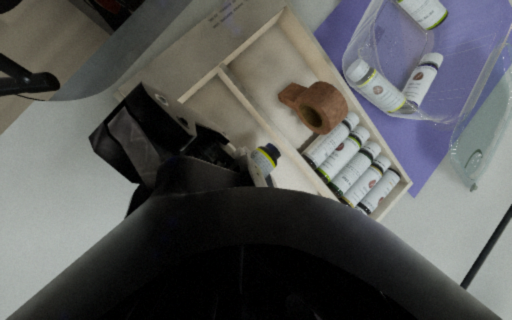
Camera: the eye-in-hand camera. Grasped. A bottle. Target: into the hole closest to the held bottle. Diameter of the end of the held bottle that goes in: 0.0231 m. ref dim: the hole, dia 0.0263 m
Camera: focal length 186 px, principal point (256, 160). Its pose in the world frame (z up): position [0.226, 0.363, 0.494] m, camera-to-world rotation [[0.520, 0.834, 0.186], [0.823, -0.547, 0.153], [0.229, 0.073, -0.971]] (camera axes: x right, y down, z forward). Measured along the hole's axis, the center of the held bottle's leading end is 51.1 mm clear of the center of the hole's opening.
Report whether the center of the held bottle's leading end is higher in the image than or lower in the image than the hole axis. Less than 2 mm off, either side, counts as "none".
none
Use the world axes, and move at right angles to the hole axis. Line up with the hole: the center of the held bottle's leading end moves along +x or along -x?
+x
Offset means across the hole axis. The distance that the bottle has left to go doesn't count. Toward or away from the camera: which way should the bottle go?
Away from the camera
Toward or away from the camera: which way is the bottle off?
Toward the camera
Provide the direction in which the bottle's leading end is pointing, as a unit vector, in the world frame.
[-0.15, 0.98, -0.10]
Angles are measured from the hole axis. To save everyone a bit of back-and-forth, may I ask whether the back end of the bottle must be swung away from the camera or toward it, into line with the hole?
Away
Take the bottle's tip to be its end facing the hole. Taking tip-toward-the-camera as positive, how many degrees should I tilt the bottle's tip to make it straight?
5.8 degrees
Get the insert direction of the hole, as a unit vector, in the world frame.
[-0.14, 0.99, 0.00]
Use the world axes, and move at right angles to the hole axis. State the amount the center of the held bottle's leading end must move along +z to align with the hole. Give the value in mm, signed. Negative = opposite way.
-8.9
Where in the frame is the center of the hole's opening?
(311, 116)
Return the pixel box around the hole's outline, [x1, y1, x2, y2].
[301, 105, 322, 127]
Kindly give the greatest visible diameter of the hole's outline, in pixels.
27
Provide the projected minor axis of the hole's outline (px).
14
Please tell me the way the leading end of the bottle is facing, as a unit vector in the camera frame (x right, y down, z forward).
[0.71, -0.67, 0.22]
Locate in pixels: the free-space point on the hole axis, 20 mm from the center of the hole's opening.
(296, 130)
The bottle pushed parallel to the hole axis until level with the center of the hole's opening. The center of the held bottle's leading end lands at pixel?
(314, 113)
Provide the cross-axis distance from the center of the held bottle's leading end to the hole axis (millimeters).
9.3
